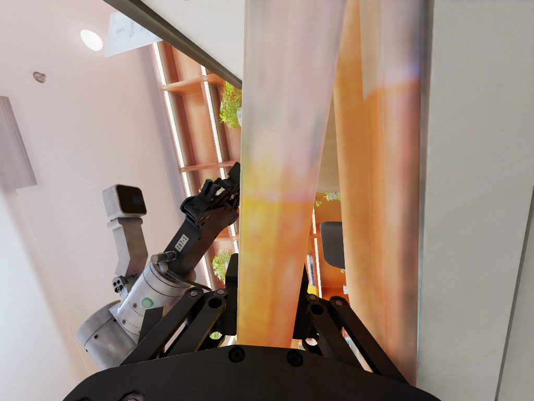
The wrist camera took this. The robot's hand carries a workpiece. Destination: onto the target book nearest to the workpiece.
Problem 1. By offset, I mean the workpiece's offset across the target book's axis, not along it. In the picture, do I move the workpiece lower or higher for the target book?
Move it higher in the picture.

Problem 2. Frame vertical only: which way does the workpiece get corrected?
Toward the top

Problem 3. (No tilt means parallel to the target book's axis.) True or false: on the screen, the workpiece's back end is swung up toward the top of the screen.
True

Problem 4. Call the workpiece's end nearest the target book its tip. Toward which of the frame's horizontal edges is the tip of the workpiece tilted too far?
Toward the bottom edge

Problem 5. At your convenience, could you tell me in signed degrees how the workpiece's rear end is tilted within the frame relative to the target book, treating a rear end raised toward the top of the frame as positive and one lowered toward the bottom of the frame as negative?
+8°

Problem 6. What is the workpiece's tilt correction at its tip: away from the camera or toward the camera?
The tip needs 16° toward the camera.

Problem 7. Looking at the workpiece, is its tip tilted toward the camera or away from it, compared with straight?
away

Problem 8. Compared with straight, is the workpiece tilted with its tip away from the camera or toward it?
It's tilted with its tip away from the camera.
